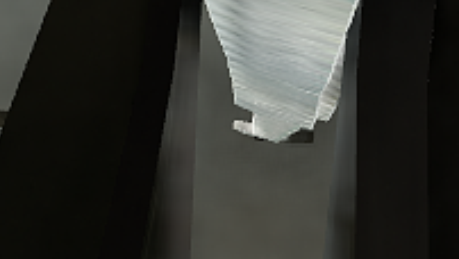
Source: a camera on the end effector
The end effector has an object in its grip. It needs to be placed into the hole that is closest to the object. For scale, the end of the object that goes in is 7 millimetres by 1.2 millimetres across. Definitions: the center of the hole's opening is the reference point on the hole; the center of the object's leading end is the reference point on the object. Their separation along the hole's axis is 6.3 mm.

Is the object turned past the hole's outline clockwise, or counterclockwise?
clockwise
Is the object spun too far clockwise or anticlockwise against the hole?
clockwise
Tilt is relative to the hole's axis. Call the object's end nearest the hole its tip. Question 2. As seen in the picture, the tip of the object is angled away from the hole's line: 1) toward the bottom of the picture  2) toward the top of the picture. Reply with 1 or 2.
2
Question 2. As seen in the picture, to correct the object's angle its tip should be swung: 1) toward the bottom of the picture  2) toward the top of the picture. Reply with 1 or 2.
1
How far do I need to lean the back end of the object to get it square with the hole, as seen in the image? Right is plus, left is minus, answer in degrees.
-12°
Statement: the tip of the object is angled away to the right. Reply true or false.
false
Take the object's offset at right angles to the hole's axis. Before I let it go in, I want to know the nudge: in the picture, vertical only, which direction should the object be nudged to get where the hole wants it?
Up
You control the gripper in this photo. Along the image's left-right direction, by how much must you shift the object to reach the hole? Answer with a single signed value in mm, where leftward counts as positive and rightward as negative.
-2 mm
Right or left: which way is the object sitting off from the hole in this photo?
left
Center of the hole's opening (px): (284, 132)
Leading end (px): (257, 132)
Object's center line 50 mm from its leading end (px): (265, 84)
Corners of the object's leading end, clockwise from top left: (238, 122), (279, 135), (277, 143), (235, 130)
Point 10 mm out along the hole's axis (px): (270, 117)
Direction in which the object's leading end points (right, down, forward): [0.04, 0.18, 0.98]
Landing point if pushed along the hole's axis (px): (266, 142)
